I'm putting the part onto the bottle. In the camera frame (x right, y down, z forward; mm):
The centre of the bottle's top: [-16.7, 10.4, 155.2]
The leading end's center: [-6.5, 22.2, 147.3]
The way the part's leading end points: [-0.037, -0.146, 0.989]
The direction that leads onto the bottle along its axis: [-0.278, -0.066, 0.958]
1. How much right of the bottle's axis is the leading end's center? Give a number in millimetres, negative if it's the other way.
7
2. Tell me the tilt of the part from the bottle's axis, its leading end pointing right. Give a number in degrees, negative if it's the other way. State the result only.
14
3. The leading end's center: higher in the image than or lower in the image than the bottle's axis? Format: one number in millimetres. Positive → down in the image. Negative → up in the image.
11
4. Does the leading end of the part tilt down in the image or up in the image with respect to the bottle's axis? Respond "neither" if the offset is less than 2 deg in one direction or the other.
up
